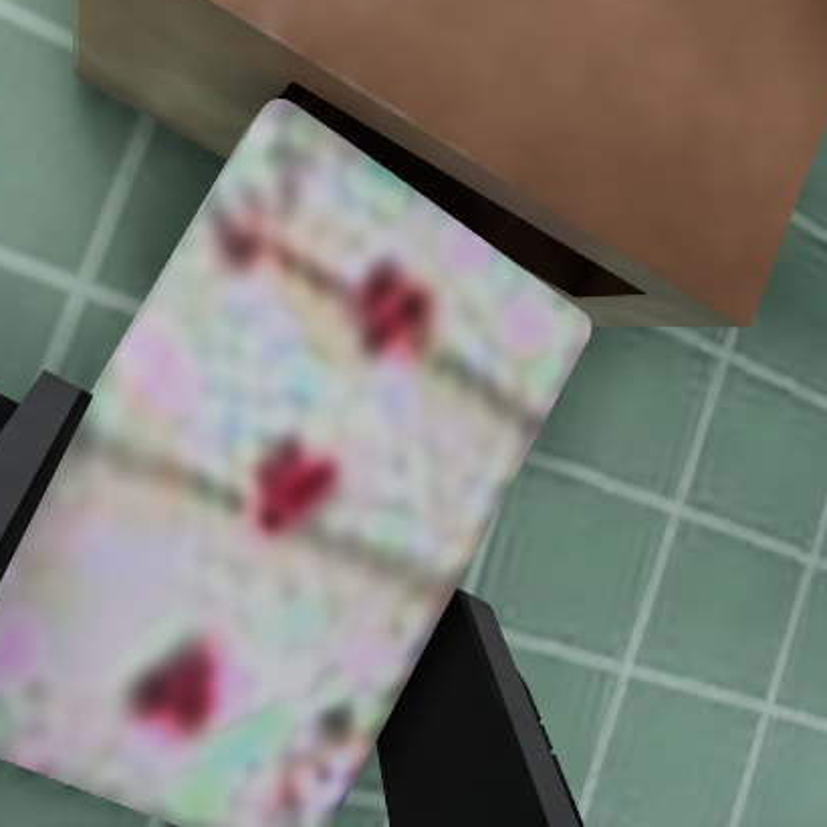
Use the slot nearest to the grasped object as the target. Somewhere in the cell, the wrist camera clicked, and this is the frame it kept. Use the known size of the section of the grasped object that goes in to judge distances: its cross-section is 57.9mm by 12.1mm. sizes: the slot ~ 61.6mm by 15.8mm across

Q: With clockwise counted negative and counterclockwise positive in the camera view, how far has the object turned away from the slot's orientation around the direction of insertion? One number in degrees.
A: +2°

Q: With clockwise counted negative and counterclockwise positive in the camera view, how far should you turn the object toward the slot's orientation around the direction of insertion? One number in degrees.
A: -2°

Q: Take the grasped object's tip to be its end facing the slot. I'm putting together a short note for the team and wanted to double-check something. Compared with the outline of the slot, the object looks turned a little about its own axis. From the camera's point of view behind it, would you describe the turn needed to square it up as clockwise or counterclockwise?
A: Clockwise

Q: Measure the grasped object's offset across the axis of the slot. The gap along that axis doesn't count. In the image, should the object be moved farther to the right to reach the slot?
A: Yes

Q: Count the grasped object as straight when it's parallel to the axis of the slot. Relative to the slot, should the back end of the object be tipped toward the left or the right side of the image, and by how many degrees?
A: Toward the right side, 6 degrees

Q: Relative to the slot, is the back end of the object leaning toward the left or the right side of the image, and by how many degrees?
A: Toward the left side, 6 degrees

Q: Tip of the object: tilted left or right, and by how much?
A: Right by 6°

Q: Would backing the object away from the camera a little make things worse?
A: No

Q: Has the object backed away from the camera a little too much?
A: No
